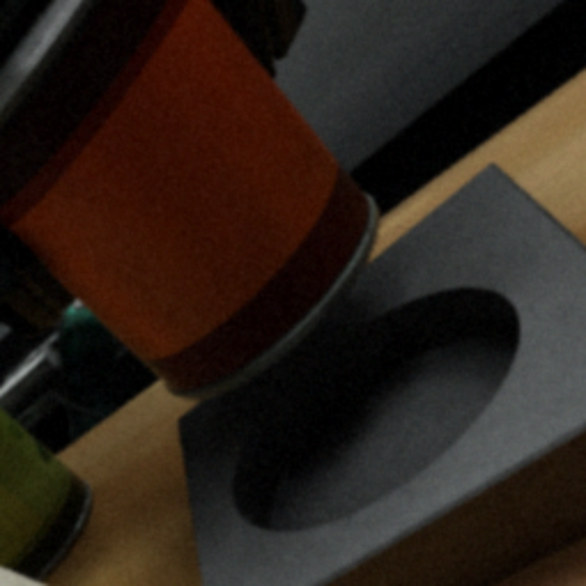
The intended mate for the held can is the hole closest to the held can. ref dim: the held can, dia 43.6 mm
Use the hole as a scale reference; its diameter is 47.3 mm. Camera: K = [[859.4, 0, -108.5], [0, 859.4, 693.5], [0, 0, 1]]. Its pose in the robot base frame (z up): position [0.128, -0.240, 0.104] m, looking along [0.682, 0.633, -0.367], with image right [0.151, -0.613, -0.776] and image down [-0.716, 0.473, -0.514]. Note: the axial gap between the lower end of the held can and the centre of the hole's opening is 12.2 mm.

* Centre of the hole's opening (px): (357, 411)
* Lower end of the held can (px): (265, 304)
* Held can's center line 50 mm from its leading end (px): (77, 99)
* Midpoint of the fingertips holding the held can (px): (142, 173)
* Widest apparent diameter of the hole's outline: 344 px
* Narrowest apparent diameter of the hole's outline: 153 px
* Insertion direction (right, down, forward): [0.78, 0.51, 0.37]
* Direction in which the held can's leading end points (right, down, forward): [0.78, 0.51, 0.37]
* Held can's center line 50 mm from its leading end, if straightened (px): (78, 97)
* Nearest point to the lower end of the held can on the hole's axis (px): (313, 363)
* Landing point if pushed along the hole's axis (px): (304, 347)
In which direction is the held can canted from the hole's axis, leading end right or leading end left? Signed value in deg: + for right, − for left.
+0.3
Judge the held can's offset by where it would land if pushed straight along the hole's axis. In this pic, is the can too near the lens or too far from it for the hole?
Too far
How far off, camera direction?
30.5 mm too far from the camera.
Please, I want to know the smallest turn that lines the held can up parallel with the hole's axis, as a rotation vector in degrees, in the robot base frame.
[0, 0, 0]
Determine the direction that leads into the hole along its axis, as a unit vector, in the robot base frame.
[0.00, 0.00, -1.00]
